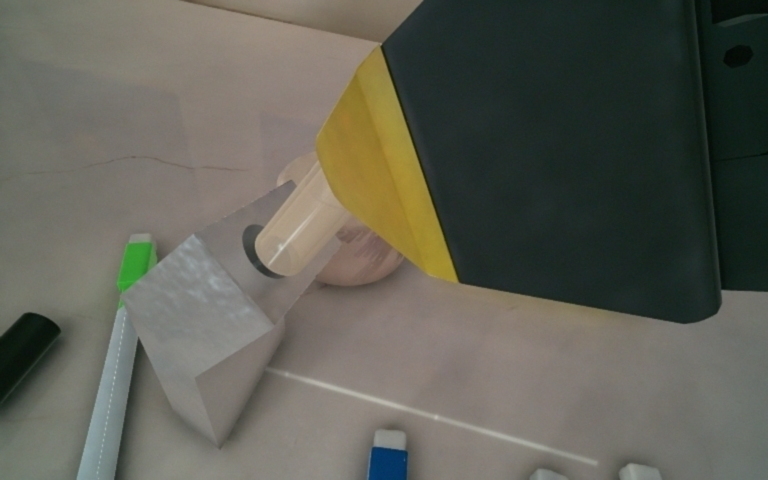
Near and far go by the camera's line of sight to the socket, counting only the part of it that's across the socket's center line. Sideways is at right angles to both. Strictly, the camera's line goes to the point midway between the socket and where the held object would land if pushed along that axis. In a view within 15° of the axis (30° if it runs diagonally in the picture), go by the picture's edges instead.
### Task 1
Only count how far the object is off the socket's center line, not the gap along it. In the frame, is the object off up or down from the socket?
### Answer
down
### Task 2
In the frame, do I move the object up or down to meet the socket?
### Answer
up
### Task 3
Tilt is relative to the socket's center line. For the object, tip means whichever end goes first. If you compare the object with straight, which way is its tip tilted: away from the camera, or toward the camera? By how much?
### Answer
Away from the camera, 7.0 degrees
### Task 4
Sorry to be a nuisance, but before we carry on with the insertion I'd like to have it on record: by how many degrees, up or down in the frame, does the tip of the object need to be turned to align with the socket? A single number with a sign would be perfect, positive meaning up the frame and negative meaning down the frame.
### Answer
+10.4°
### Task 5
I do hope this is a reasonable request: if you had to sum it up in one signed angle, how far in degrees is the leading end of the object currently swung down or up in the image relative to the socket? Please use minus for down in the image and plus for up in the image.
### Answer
-10.4°
